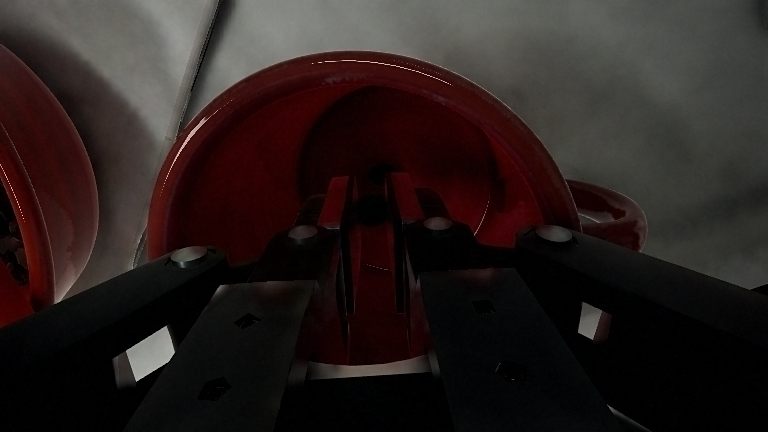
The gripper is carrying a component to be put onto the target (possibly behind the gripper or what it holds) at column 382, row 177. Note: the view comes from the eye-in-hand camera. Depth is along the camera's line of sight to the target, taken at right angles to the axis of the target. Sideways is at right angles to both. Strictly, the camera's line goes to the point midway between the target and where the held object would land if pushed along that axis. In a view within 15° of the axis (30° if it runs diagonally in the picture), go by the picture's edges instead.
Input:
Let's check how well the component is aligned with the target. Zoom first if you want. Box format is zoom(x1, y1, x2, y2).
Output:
zoom(310, 150, 410, 250)
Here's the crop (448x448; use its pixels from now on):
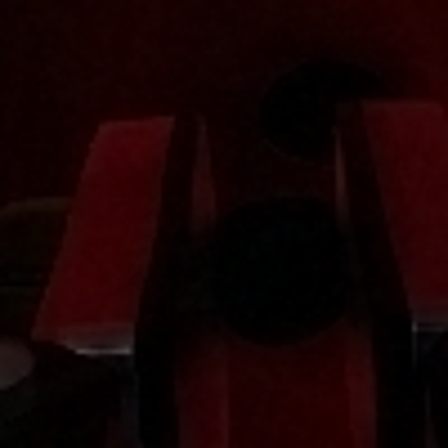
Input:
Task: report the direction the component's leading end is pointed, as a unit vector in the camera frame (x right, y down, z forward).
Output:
[0.05, -0.18, 0.98]
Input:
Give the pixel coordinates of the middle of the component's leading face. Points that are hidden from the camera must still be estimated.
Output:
(284, 261)
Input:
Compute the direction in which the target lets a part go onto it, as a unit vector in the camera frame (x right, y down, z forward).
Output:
[0.14, -0.34, 0.93]
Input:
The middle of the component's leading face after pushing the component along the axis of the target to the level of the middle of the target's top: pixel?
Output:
(352, 124)
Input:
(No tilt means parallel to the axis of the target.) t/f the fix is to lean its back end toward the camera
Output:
false
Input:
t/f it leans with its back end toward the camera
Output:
true
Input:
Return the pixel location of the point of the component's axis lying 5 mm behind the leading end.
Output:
(279, 274)
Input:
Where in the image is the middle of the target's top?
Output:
(323, 121)
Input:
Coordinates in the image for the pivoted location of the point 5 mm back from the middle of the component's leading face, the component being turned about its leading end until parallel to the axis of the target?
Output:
(271, 287)
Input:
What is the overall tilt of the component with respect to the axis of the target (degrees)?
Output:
11°
